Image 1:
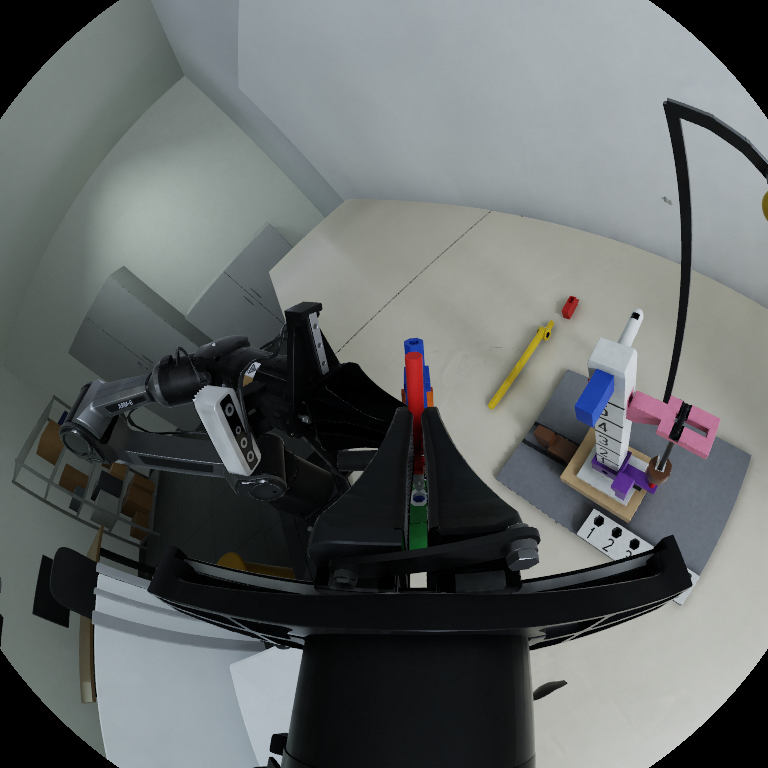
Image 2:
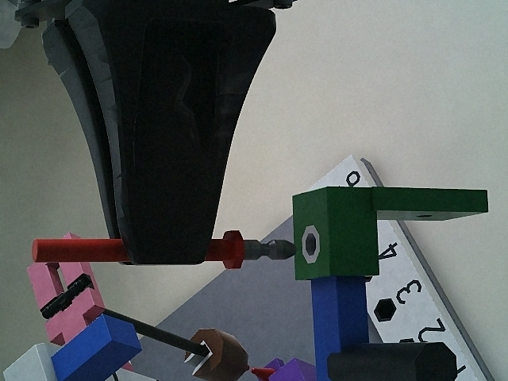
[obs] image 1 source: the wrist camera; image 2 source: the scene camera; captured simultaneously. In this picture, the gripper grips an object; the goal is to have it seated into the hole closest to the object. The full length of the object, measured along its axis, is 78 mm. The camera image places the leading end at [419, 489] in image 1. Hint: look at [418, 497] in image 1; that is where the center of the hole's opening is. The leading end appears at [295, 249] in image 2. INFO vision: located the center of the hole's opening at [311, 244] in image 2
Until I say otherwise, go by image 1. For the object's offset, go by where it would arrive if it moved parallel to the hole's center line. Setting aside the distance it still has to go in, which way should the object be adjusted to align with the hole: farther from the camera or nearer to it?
Nearer
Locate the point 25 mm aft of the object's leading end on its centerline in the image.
[418, 456]
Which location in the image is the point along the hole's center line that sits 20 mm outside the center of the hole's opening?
[417, 473]
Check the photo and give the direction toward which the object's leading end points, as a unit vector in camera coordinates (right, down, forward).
[0.09, 0.82, 0.56]
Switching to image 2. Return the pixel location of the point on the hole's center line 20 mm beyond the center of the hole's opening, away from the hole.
[249, 243]
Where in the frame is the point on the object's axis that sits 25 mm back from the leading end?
[216, 249]
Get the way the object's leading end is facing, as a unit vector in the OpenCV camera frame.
[0.91, 0.02, 0.41]
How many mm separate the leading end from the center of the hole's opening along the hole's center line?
5.2 mm
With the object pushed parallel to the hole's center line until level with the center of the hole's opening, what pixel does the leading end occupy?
[310, 249]
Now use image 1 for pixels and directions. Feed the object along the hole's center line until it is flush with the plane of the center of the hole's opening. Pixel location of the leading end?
[419, 494]
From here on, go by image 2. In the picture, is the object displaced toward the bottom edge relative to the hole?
Yes
